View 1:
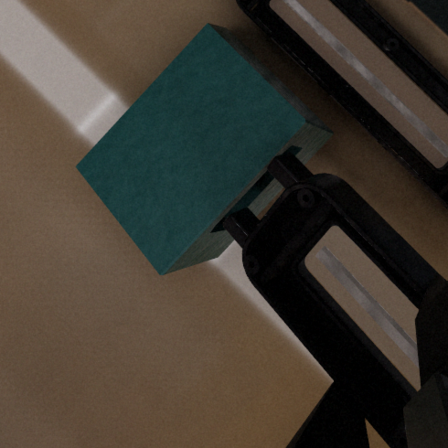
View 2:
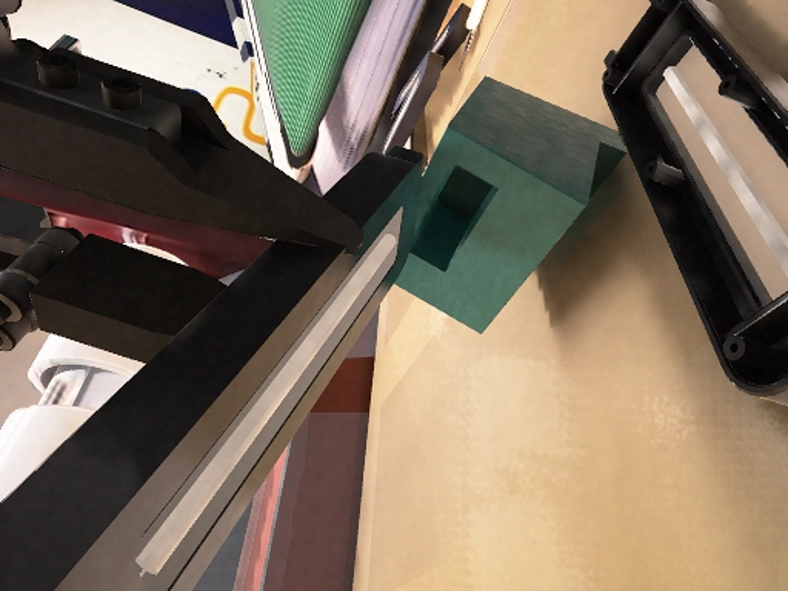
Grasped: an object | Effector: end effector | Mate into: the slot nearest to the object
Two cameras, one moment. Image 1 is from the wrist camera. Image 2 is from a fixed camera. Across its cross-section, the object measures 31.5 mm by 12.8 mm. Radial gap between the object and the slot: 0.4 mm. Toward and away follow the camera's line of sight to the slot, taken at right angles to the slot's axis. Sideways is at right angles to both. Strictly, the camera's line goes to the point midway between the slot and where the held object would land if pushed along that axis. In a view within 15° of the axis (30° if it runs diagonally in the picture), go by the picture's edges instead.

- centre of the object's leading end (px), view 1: [255, 187]
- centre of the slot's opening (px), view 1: [257, 189]
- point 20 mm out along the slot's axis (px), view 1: [307, 244]
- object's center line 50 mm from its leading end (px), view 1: [408, 353]
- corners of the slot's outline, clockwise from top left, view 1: [290, 144], [302, 147], [226, 229], [208, 233]
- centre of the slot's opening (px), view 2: [448, 221]
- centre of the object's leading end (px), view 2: [404, 190]
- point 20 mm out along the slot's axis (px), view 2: [425, 261]
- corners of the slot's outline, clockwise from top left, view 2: [452, 162], [498, 188], [444, 272], [405, 249]
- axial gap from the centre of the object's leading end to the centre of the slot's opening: 2.6 mm
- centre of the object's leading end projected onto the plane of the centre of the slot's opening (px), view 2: [407, 186]
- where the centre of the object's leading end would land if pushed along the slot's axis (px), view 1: [248, 180]

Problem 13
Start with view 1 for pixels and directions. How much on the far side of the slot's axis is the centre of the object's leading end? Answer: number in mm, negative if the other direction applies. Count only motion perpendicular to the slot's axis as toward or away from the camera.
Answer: -14.8

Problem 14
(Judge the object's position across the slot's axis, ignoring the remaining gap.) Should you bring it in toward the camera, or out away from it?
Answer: Out away from it

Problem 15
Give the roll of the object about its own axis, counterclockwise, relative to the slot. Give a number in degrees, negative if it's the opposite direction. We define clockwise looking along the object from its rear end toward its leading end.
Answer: 17

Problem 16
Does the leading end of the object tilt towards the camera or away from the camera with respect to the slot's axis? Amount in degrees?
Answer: away, 1°

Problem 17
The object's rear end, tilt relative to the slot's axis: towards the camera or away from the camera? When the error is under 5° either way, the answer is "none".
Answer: none

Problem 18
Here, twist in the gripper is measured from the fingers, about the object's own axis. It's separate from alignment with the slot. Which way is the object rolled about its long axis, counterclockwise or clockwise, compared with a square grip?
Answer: counterclockwise
